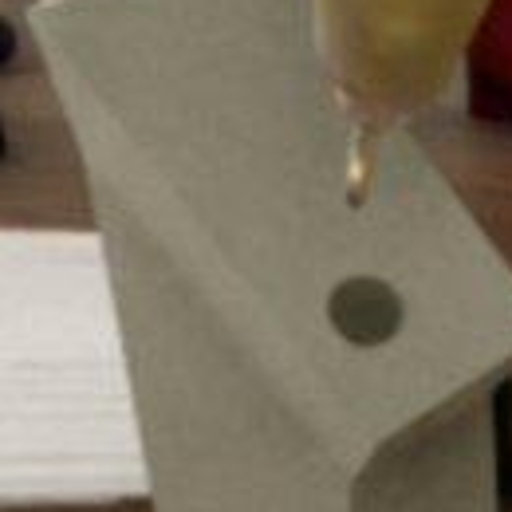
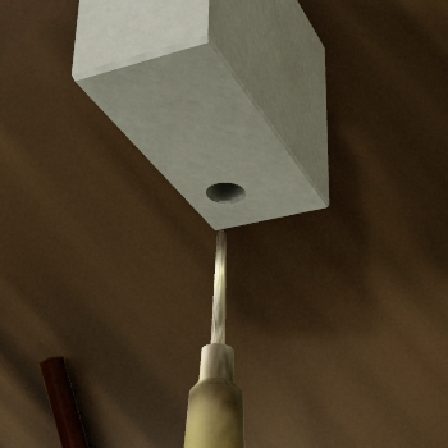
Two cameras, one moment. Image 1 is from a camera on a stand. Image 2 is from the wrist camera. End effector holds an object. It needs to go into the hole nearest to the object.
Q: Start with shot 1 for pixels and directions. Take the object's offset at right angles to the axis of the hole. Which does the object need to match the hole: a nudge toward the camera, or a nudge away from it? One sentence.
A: It needs a nudge toward the camera.
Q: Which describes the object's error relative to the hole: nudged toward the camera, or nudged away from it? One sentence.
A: It's nudged away from the camera.
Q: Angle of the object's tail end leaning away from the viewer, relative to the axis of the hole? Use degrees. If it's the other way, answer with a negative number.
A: -1
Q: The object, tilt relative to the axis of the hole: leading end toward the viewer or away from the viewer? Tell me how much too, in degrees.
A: Away, 1°
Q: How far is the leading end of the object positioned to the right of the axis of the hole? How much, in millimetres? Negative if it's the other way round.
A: -2.6
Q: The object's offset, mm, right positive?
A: -2.6 mm
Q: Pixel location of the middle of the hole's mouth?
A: [366, 310]
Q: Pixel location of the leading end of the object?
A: [355, 202]
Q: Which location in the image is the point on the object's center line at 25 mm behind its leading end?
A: [392, 26]
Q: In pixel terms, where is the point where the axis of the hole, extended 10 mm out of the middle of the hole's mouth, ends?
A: [378, 272]
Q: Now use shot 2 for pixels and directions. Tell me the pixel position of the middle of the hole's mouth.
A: [225, 193]
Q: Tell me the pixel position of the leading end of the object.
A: [221, 229]
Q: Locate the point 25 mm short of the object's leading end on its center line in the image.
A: [216, 415]
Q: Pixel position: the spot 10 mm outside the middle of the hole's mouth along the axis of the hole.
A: [224, 257]
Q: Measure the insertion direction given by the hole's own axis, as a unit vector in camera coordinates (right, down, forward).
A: [0.04, -0.89, 0.45]
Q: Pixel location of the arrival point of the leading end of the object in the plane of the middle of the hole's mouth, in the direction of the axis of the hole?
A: [223, 171]
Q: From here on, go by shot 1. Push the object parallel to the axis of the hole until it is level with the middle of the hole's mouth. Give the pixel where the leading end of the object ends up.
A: [346, 243]
